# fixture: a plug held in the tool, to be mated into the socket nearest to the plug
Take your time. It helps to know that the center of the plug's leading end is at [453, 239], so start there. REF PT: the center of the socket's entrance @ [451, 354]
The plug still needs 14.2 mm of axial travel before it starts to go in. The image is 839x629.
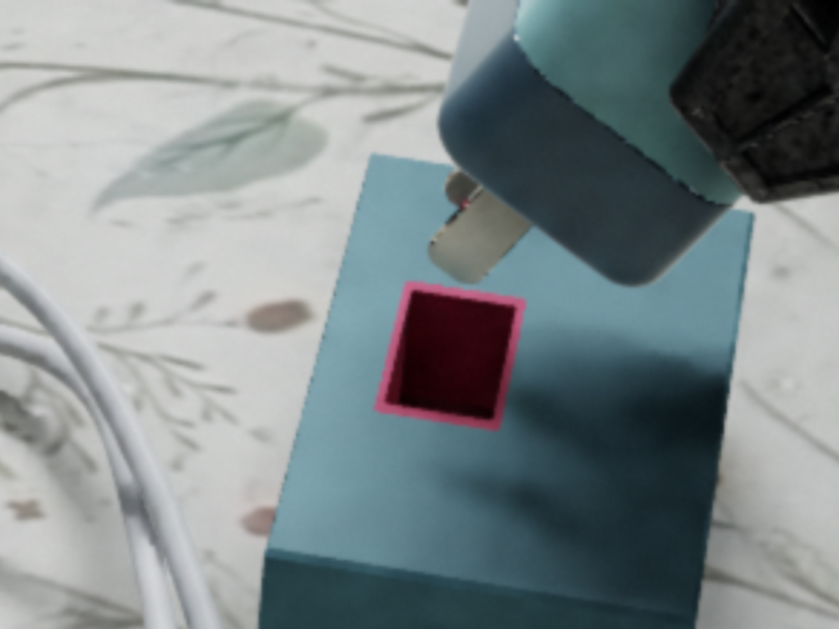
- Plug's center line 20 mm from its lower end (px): [580, 103]
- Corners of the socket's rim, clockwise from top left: [411, 289], [516, 306], [492, 420], [383, 403]
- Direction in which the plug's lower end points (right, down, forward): [-0.59, 0.61, 0.52]
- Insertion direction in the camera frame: [-0.07, 0.75, 0.66]
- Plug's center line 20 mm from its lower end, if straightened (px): [473, 72]
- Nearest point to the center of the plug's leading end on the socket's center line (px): [464, 242]
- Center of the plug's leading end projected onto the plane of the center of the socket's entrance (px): [440, 350]
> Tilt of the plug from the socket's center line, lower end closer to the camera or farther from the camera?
Closer
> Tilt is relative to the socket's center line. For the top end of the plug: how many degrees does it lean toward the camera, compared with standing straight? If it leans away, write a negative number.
-4.7°
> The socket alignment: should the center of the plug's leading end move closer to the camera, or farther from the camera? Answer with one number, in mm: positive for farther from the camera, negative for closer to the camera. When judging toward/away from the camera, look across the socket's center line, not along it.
-0.3
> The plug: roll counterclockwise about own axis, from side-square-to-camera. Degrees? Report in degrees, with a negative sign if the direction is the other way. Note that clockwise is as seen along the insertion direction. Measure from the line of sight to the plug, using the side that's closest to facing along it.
13.9
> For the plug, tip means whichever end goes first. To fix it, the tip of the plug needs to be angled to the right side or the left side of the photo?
It needs to be angled to the right side.
